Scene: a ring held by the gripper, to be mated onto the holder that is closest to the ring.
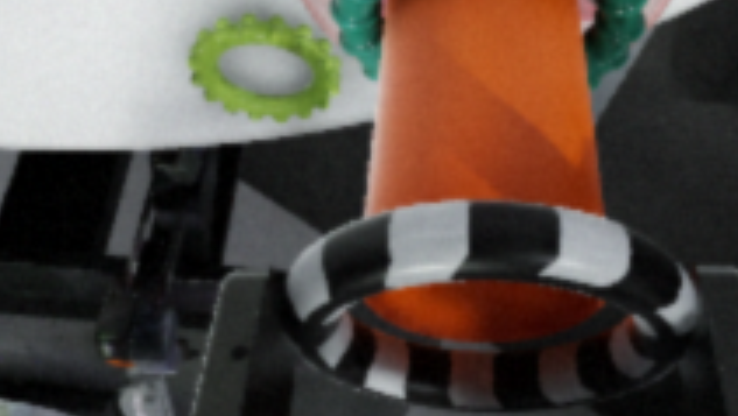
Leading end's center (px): [484, 288]
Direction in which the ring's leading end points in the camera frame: [0.03, -0.81, 0.59]
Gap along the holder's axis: 1.5 mm
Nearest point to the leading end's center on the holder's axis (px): [484, 312]
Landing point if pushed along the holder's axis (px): [484, 278]
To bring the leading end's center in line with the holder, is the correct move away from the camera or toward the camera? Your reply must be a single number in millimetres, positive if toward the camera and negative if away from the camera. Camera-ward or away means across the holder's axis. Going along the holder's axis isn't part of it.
-9.2
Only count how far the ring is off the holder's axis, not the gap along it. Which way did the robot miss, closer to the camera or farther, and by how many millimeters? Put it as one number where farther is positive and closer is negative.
-9.2 mm
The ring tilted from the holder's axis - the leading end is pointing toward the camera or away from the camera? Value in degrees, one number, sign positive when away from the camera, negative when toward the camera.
0.0
